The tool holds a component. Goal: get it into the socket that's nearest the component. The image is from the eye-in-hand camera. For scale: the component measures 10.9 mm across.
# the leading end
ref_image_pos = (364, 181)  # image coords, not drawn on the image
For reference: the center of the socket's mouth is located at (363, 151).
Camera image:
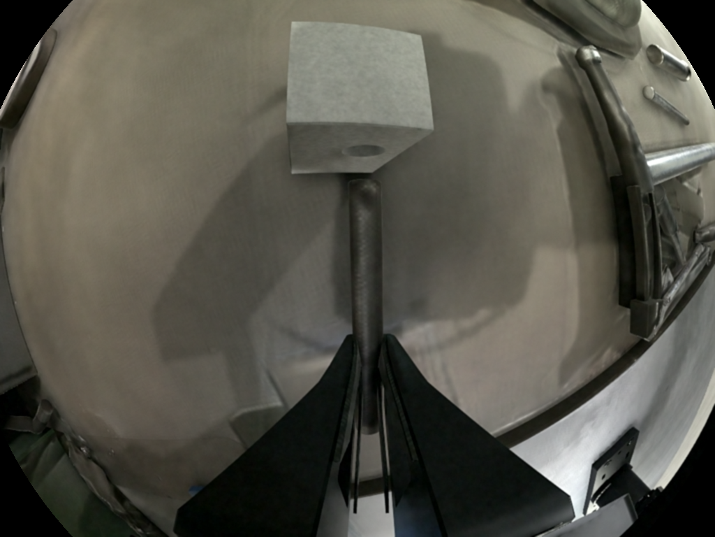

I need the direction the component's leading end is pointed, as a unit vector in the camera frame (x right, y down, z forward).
[-0.03, -0.99, -0.15]
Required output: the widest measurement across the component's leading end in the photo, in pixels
33 px
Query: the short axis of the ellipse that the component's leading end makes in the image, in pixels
5 px
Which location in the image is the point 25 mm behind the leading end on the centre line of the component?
(366, 256)
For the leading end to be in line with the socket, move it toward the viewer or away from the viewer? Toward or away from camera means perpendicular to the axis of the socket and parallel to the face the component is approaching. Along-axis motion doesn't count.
away
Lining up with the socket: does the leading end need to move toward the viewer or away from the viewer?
away
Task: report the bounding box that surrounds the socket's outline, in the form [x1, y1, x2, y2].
[341, 144, 385, 156]
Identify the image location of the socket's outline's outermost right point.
(385, 150)
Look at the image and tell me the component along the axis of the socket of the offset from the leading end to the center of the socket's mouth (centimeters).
1.15 cm
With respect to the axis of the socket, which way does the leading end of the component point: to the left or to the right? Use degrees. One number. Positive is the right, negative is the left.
1
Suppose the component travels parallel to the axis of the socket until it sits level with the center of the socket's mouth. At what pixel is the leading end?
(363, 147)
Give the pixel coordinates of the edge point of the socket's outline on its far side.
(364, 156)
